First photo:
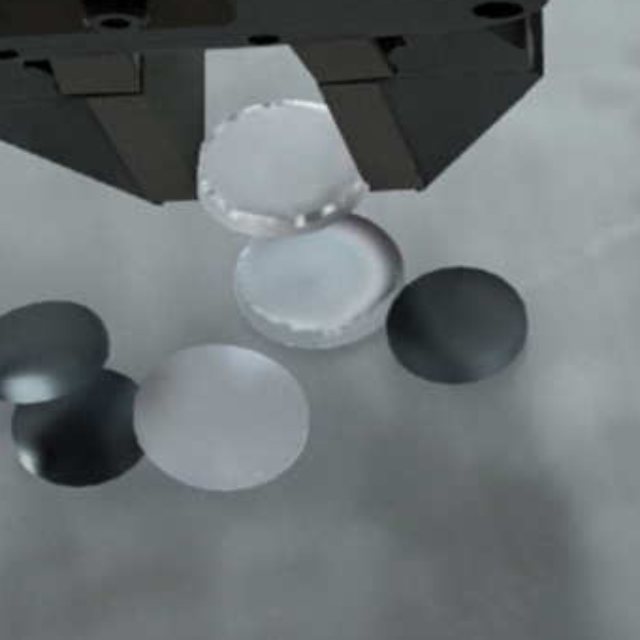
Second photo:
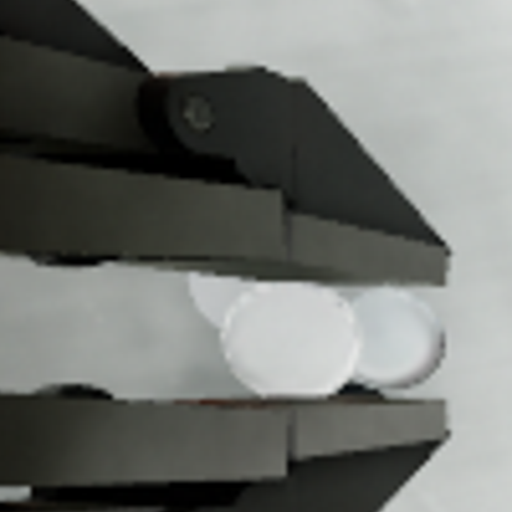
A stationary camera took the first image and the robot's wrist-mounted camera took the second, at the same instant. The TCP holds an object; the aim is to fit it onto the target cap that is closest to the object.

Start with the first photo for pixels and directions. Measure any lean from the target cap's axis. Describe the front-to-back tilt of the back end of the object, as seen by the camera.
Leaning away from the camera
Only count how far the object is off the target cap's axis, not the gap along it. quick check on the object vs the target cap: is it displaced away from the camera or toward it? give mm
toward the camera, 10 mm
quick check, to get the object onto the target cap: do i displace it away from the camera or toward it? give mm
away from the camera, 10 mm
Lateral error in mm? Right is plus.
-2 mm
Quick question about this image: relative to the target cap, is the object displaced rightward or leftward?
It's displaced leftward.
